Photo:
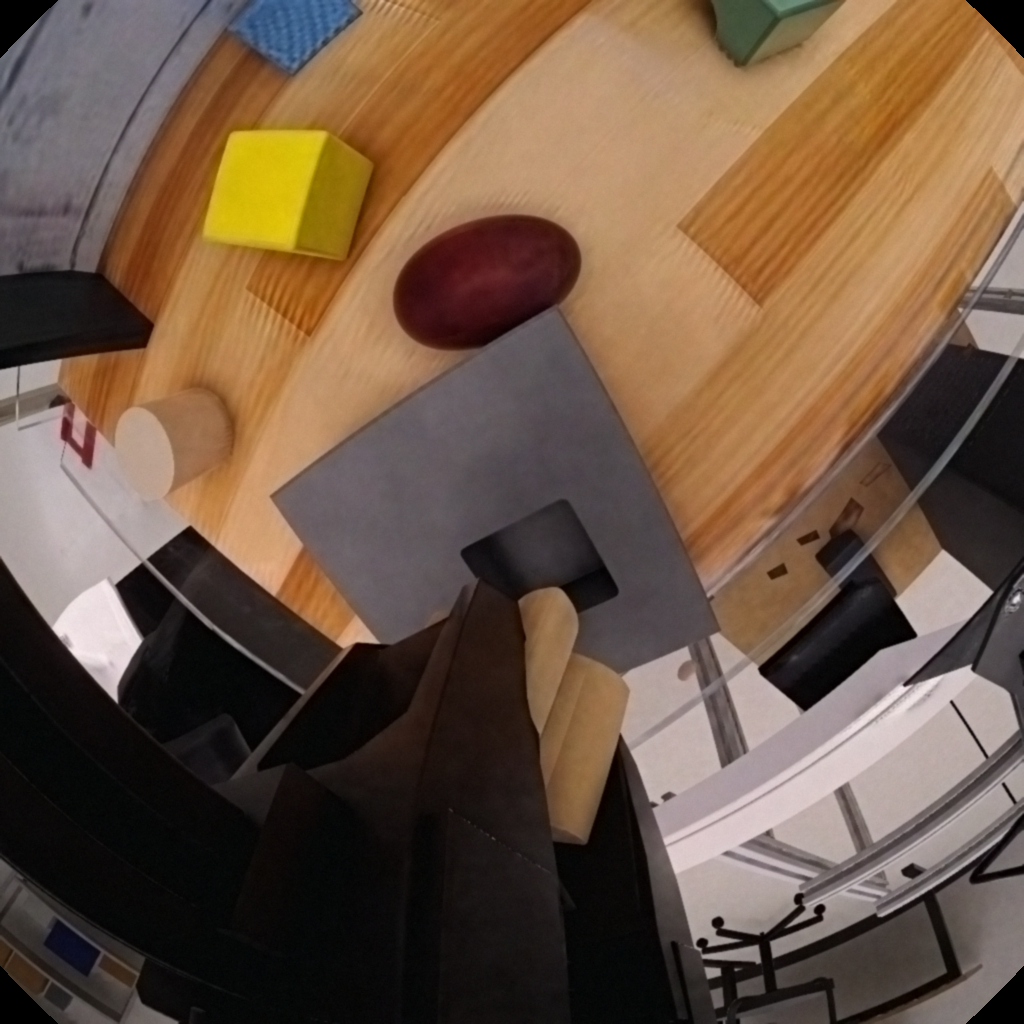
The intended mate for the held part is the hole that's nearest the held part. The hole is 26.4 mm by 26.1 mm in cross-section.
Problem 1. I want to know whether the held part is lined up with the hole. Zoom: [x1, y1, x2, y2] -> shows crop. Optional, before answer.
[290, 350, 710, 770]
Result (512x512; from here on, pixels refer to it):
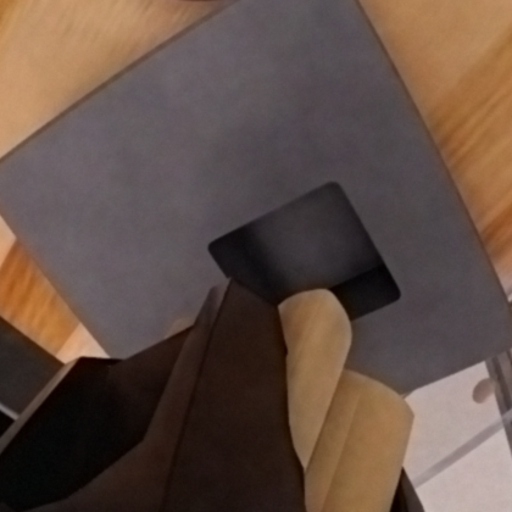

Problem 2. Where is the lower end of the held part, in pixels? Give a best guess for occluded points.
x=293, y=370

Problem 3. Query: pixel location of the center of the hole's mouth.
x=305, y=272

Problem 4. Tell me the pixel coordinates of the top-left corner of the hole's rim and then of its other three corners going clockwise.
x=203, y=245, x=335, y=177, x=404, y=297, x=278, y=351

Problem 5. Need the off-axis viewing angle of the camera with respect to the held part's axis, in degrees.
56

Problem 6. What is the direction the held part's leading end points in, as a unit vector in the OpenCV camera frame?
[0.34, -0.56, 0.75]

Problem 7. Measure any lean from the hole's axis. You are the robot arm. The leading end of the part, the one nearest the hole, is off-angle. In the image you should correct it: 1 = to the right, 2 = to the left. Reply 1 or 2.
2

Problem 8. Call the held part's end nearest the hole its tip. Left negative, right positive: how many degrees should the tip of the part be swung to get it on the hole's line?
-13°

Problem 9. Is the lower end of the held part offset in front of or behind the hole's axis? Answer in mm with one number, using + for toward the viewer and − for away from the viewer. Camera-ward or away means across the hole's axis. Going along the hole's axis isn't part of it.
4

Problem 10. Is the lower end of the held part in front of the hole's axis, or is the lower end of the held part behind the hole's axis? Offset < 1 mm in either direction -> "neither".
in front

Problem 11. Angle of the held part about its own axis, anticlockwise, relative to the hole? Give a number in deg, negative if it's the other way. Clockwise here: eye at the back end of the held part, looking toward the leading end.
0

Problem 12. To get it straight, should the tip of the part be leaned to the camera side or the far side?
Lean it 14° to the far side.

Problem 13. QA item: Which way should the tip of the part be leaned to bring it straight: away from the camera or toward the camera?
The tip should be leaned 14° away from the camera.
